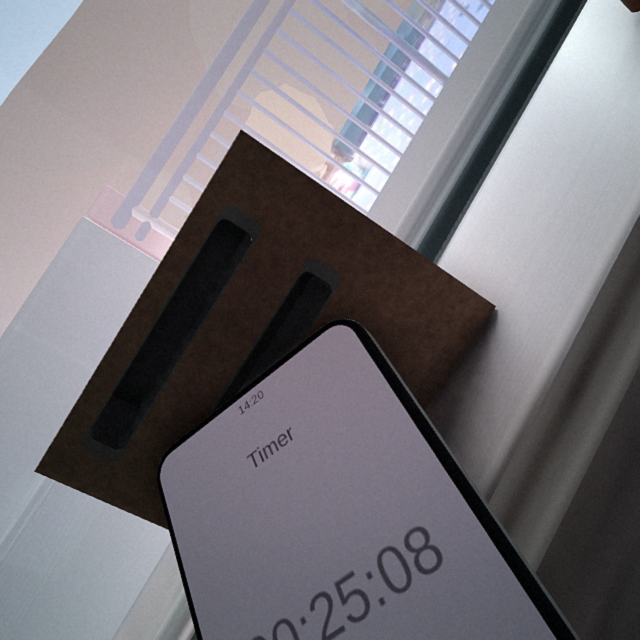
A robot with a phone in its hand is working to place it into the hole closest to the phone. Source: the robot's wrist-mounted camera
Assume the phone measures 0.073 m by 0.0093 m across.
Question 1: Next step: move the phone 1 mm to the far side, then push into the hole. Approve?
Not yet. Tilt the phone's rear end 12.4° left and 33.4° to the near side, pivoting on its leading end. Twist it 14.4° counterclockwise, as seen from its rear end. Then make that move, and push it straight in.
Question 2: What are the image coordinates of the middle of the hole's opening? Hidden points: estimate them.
[252, 383]
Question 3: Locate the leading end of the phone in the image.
[253, 390]
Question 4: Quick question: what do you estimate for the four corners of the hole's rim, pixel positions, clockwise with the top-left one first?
[304, 268], [335, 287], [203, 490], [172, 476]
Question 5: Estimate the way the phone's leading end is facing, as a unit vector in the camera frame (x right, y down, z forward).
[-0.41, -0.67, 0.61]
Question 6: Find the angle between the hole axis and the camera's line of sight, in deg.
20.5
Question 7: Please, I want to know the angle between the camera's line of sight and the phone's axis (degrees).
55.6
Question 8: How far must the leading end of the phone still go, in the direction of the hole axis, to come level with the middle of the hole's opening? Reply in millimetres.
8 mm
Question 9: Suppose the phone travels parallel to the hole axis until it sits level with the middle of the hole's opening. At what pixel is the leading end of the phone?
[251, 380]
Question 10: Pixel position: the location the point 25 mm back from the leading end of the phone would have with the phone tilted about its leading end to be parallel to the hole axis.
[259, 428]
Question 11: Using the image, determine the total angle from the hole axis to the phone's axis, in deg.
35.4
